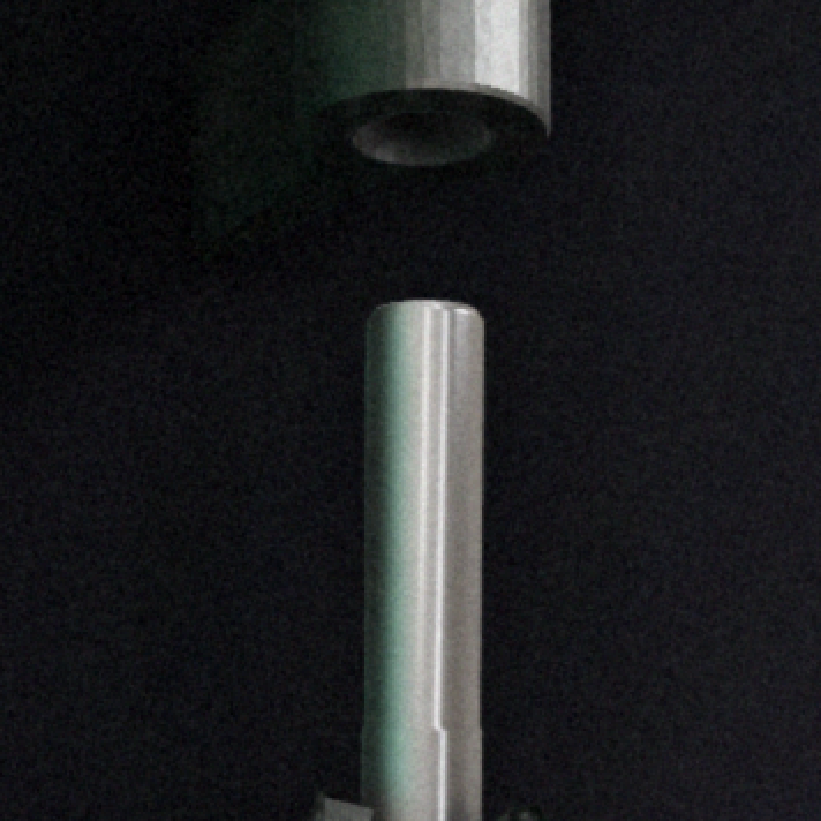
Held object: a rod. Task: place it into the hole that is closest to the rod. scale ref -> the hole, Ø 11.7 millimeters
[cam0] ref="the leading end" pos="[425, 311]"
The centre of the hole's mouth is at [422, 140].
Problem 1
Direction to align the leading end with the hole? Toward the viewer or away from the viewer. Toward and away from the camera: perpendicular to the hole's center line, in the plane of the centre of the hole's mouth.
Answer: Away

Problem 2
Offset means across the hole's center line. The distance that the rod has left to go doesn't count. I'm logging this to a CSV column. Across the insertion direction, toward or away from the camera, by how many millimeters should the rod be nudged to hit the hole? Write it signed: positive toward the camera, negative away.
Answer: -4

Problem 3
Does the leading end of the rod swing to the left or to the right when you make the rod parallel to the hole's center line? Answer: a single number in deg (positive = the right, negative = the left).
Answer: -1

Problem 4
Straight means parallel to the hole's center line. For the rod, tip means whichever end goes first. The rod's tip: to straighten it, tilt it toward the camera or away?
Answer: Away, by 4°.

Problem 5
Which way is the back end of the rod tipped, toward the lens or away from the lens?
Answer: Away from the lens

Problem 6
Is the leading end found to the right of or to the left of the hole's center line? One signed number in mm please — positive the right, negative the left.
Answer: 0

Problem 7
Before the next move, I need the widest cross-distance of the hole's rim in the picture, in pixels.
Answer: 136 px

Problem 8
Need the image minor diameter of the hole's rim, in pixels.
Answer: 53 px

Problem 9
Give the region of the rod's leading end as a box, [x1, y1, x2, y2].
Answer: [366, 297, 484, 323]

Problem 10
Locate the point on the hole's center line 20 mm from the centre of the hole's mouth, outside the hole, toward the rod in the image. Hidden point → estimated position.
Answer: [423, 374]

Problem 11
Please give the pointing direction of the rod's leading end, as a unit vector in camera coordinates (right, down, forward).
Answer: [0.01, -1.00, -0.09]

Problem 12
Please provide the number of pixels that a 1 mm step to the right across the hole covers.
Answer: 11.7

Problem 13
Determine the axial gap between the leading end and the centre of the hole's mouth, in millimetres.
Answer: 16 mm

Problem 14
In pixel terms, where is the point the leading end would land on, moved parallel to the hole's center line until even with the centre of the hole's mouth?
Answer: [424, 123]
